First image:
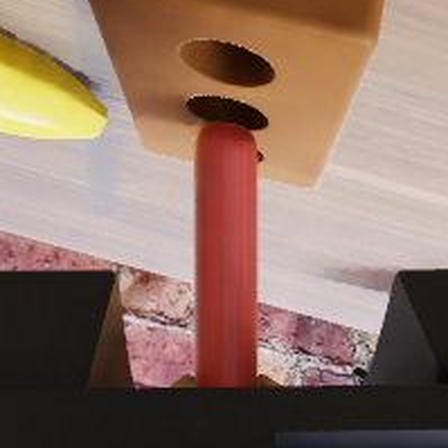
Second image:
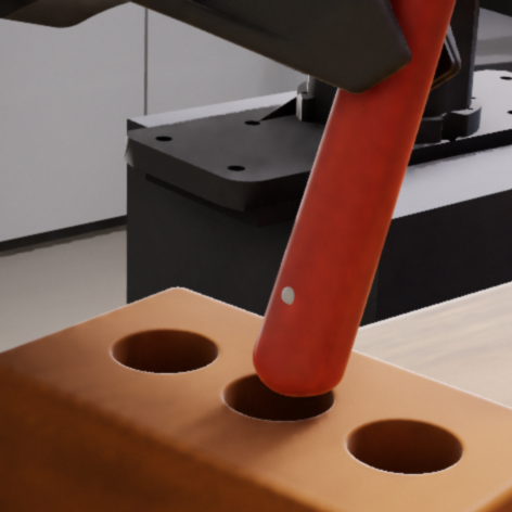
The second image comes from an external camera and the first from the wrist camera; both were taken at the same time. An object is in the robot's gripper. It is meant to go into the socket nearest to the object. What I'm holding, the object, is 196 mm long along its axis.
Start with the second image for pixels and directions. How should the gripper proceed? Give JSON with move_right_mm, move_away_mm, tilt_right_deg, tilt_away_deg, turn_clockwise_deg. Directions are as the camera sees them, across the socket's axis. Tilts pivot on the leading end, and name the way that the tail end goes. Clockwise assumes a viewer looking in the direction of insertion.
{"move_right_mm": -1.9, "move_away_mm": 1.5, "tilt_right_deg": -10, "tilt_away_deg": -4, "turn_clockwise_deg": 0}
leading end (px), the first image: x=225, y=124
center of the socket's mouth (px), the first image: x=227, y=113
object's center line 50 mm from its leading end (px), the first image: x=208, y=348
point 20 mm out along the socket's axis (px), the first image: x=206, y=193
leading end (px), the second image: x=289, y=390
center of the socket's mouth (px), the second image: x=278, y=395
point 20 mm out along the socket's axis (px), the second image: x=283, y=293
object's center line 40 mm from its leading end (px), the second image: x=342, y=178
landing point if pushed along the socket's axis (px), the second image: x=289, y=399
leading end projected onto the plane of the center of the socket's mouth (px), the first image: x=227, y=117

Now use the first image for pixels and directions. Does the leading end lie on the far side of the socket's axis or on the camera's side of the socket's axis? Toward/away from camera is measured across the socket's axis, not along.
far side

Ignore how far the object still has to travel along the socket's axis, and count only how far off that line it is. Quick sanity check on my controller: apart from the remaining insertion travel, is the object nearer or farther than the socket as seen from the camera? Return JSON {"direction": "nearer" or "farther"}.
{"direction": "farther"}

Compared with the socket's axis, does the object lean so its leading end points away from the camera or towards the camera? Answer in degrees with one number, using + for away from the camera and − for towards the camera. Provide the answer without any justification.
-5
